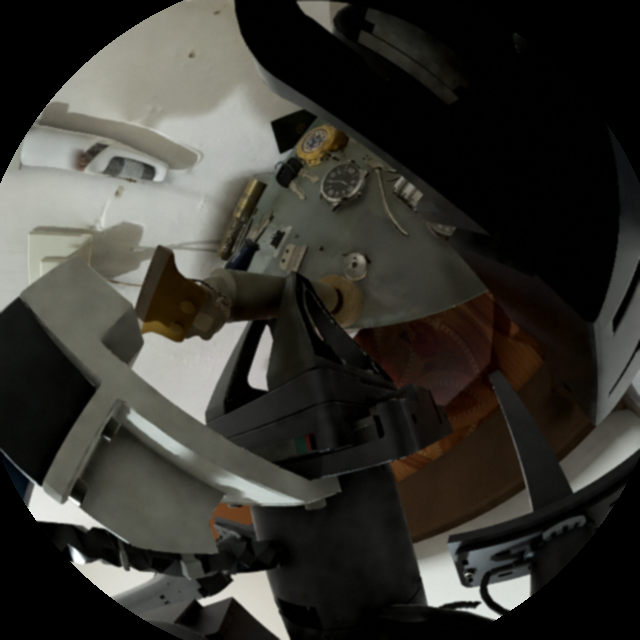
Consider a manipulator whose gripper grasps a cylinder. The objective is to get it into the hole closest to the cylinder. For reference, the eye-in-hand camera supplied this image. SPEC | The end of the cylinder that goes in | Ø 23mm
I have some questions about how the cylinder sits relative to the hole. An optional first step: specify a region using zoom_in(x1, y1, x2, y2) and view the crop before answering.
zoom_in(240, 250, 380, 390)
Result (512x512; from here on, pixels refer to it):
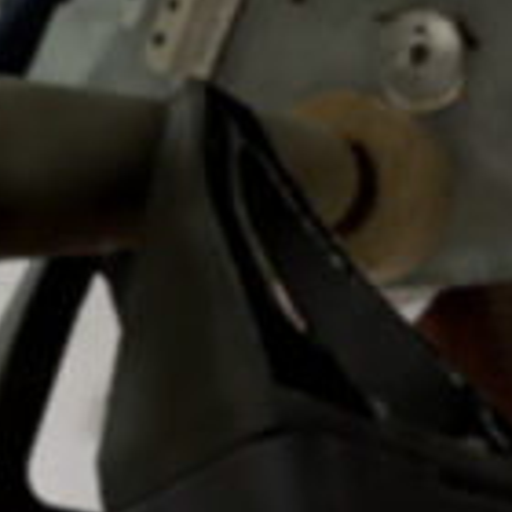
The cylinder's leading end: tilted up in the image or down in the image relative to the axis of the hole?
up
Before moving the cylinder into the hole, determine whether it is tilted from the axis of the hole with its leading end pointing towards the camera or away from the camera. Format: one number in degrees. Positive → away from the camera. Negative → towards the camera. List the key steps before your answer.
If it were straight, the cylinder would be seen about 33° from end-on
It's seen about 25° from end-on
Its back end leans 33 - 25 = 8° towards the camera, so its leading end points away from the camera
So: +8
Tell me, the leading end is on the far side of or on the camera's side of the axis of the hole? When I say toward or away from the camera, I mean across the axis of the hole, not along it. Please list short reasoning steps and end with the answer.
Leading end at (318, 177), hole at (328, 186)
Gap along the axis ≈ 2.3 mm
Pushed straight in, it lands at (324, 178)
Its miss has a component of 6.1 px away from the camera
Scale that way ≈ 3.92 px/mm
Offset = 6.1 / 3.92 = 1.6 mm
So: far side
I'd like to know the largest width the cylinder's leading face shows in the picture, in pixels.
90 px
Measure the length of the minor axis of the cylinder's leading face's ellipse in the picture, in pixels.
81 px
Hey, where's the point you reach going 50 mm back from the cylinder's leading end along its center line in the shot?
(187, 173)
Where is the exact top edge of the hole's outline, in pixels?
(338, 132)
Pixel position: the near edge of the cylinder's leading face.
(359, 184)
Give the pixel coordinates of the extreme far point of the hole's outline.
(284, 178)
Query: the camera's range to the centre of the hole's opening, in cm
18.9 cm
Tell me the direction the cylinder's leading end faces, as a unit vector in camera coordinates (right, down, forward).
[0.45, -0.07, 0.89]
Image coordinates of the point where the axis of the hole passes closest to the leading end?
(323, 185)
